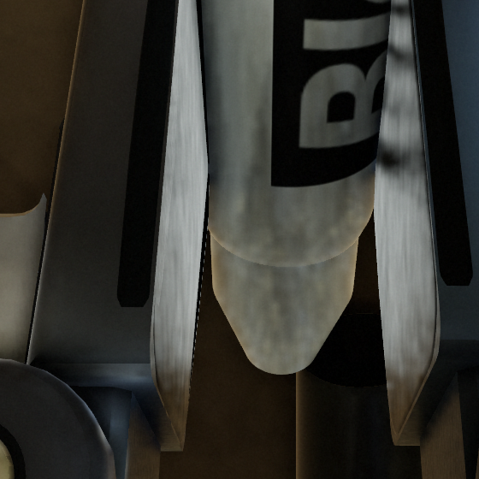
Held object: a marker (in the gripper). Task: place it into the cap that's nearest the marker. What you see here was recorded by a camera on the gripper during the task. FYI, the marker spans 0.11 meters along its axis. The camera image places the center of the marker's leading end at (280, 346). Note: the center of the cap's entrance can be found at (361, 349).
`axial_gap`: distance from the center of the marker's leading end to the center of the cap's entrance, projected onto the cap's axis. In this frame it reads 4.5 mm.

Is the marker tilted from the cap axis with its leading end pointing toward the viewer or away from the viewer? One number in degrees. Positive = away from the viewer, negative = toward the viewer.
13.8
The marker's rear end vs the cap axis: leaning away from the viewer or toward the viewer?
Toward
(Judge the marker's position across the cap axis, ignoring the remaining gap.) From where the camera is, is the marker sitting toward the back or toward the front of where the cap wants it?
front
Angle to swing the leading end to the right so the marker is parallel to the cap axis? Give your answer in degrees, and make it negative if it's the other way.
6.4
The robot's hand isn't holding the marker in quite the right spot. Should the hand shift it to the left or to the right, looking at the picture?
It should shift it to the right.
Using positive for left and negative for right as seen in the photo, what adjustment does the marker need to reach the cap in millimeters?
-9 mm
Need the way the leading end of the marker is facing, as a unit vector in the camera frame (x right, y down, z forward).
[-0.01, 0.78, 0.63]
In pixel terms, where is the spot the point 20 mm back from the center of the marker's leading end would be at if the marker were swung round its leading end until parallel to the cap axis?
(261, 179)
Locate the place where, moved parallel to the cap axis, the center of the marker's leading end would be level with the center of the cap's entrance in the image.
(284, 379)
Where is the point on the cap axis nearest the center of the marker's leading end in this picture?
(359, 317)
